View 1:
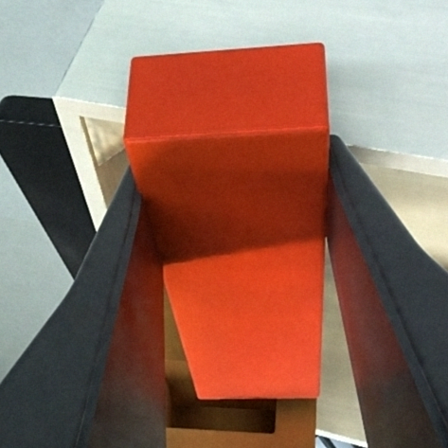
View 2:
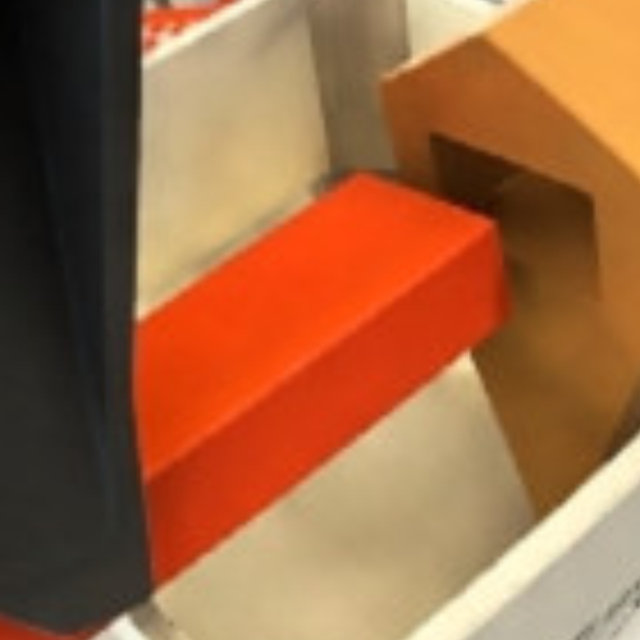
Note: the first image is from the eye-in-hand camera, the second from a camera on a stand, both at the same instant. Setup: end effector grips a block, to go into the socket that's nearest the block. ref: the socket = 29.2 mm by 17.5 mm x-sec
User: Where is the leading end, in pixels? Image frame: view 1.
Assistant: [257, 367]

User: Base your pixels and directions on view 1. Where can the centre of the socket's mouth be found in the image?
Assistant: [214, 395]

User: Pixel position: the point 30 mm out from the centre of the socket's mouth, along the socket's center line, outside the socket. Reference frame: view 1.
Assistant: [200, 336]

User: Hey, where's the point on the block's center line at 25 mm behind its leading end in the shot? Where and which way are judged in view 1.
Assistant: [251, 316]

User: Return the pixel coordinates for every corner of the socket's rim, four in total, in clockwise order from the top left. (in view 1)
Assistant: [158, 359], [278, 364], [274, 434], [149, 426]

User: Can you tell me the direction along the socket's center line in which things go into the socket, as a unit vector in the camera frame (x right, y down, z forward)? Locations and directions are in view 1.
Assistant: [0.15, 0.50, 0.85]

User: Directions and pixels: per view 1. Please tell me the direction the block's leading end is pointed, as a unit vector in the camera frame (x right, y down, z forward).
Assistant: [0.15, 0.48, 0.86]

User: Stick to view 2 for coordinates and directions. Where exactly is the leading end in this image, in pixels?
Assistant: [436, 239]

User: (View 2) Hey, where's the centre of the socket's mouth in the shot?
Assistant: [513, 213]

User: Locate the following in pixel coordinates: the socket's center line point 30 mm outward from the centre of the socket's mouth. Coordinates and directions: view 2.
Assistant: [353, 336]

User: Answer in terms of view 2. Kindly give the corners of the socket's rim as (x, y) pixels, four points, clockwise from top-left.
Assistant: [426, 129], [593, 194], [602, 304], [447, 228]

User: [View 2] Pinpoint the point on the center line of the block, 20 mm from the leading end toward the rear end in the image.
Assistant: [332, 314]

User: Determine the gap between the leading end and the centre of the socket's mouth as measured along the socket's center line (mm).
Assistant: 6 mm

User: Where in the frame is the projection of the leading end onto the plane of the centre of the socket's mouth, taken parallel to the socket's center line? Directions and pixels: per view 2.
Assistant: [465, 217]

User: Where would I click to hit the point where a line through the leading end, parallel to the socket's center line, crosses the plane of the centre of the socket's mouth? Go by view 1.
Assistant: [259, 378]

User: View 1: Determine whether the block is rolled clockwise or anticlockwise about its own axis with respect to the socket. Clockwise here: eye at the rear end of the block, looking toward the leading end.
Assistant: anticlockwise

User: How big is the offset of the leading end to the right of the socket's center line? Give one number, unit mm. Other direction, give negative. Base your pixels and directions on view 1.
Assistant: 11

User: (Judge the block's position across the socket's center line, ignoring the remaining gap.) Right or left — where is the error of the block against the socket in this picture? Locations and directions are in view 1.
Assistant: Right

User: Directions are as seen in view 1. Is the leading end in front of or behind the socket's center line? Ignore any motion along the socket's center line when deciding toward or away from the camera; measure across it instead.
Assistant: behind

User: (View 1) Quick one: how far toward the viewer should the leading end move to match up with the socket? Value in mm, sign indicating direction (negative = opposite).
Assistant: 2

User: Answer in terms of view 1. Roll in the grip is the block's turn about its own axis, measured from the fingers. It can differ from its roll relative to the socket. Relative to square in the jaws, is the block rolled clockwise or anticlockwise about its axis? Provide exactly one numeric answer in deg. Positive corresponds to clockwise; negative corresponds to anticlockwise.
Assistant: 5

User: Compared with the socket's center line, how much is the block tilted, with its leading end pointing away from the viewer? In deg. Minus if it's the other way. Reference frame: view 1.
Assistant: 1
